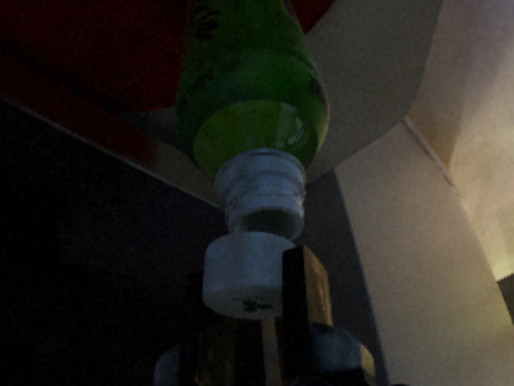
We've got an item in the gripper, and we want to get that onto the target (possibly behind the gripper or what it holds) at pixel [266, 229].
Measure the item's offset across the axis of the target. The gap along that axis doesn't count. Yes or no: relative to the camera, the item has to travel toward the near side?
Yes
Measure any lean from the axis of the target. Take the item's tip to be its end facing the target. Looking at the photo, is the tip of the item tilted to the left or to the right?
To the right.
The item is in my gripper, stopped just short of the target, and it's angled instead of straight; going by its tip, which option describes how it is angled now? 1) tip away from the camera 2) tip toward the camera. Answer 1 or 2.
2
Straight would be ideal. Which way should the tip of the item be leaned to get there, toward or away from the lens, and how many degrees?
Away from the lens, 3°
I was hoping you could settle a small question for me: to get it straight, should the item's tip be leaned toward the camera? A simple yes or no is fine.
No
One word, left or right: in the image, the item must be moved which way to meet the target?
right
